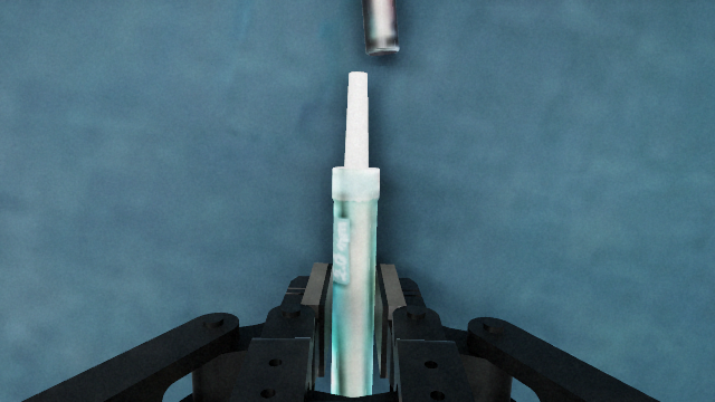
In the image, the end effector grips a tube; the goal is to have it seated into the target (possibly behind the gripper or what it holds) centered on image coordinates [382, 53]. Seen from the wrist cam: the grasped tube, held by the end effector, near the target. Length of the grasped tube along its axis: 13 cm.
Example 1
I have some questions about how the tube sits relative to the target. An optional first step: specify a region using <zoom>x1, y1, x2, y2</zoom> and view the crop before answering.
<zoom>260, 40, 410, 190</zoom>
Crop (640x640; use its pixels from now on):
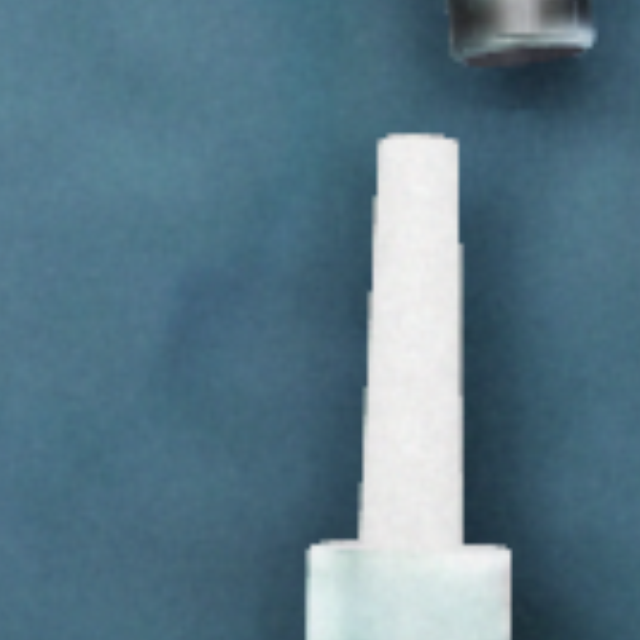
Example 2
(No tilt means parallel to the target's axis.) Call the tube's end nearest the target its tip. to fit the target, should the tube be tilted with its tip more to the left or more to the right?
left
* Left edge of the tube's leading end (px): [378, 141]
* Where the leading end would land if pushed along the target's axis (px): [412, 62]
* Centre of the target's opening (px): [523, 56]
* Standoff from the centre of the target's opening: 0.58 cm
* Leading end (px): [418, 141]
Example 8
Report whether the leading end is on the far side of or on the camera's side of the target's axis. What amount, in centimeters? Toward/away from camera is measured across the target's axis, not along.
Can't tell exactly from this view: somewhere between 1.10 cm to the camera's side and 0.10 cm to the far side. A closer look or another angle would help.
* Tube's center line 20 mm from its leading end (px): [413, 408]
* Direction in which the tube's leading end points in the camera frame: [0.02, -0.99, -0.14]
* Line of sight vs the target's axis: 83°
